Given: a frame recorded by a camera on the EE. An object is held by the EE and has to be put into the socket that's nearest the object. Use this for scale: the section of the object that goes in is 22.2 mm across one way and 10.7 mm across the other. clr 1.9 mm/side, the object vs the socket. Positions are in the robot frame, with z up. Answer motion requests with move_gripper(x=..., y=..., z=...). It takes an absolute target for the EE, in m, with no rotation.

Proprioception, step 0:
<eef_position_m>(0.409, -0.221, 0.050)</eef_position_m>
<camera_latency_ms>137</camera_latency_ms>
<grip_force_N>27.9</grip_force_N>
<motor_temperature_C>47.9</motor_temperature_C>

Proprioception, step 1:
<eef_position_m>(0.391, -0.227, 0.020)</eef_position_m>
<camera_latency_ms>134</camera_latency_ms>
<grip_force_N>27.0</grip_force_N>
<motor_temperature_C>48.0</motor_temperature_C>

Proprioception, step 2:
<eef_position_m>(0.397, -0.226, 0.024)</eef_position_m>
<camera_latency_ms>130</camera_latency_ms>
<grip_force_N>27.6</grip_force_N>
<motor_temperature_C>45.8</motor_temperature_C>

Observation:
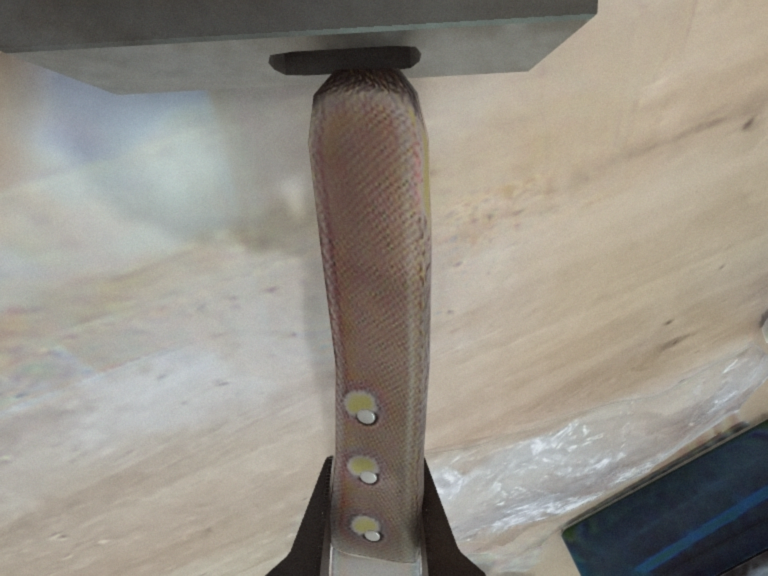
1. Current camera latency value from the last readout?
130 ms

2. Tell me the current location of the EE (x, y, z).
(0.397, -0.226, 0.024)

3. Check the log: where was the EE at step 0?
(0.409, -0.221, 0.050)
